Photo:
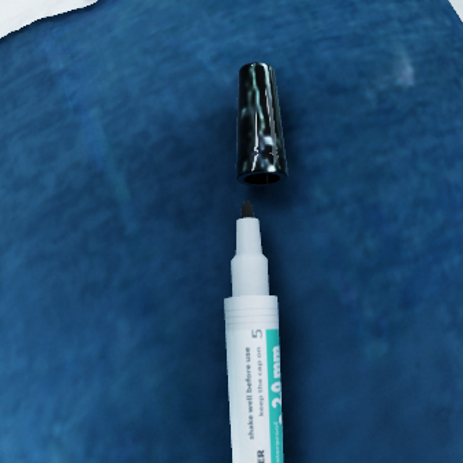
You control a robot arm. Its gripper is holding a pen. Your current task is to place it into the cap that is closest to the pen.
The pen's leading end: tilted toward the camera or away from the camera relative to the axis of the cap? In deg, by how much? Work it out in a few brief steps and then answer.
If it were straight, the pen would be seen about 74° from end-on
It's seen about 73° from end-on
Its rear end leans 74 - 73 = 1° toward the camera, so its leading end points away from the camera
Final answer: away, 1°

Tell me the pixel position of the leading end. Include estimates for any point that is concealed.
(246, 201)

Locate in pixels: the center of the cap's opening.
(262, 178)

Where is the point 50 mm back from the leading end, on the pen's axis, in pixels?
(253, 356)

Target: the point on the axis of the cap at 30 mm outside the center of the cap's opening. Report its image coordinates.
(266, 267)

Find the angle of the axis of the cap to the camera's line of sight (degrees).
71°

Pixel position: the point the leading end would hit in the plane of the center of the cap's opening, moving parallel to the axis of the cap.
(245, 177)

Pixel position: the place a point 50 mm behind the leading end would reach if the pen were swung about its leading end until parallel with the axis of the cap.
(254, 356)
